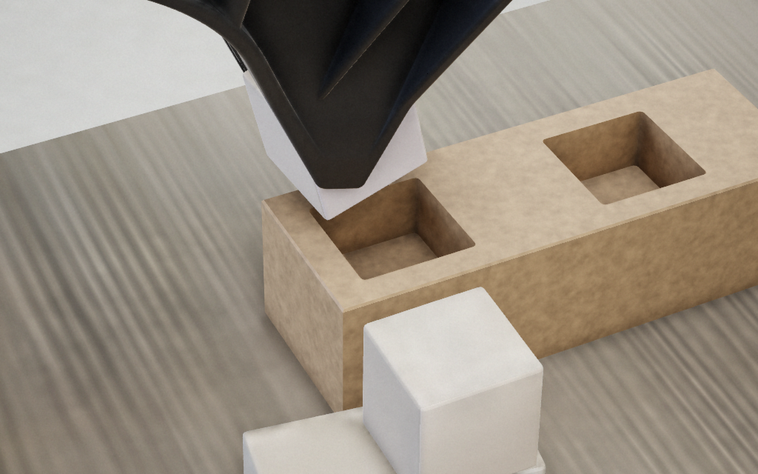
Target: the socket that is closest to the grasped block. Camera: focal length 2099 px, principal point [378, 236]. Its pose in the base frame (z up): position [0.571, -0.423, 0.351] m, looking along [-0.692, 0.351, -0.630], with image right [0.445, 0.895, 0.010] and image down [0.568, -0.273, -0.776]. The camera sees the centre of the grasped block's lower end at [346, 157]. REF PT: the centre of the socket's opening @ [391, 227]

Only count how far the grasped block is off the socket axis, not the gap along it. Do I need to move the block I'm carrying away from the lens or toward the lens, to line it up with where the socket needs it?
I need to move it toward the lens.
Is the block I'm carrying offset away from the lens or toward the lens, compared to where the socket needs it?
It's offset away from the lens.
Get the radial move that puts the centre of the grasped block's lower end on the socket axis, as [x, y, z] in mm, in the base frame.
[19.7, 2.5, 0.0]
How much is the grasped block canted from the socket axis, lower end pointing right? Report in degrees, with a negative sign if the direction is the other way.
10.4
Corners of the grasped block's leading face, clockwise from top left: [265, 153], [365, 94], [429, 161], [326, 223]
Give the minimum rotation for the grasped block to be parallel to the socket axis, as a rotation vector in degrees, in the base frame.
[-14, -5, 0]
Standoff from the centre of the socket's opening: 8.4 mm
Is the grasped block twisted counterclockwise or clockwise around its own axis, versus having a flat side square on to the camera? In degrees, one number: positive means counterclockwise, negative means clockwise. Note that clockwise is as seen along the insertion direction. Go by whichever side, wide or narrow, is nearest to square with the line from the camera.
20.5
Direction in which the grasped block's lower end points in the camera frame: [0.17, 0.63, 0.76]
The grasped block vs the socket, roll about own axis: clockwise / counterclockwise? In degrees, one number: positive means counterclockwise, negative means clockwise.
5.1
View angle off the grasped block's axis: 43.3°
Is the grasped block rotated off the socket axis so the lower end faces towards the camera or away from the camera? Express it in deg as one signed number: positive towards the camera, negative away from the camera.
-11.0
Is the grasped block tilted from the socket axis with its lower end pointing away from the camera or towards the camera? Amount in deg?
Away, 11.0°
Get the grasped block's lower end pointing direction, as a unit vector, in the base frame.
[-0.09, 0.24, -0.97]
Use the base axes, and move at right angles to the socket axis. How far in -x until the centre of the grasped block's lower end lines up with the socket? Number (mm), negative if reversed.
-19.7
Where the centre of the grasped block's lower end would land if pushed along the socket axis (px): [346, 184]
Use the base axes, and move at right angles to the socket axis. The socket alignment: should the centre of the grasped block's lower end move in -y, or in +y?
+y
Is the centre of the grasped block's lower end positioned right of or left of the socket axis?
Left
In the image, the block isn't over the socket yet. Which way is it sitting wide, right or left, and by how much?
Left, 11.0 mm
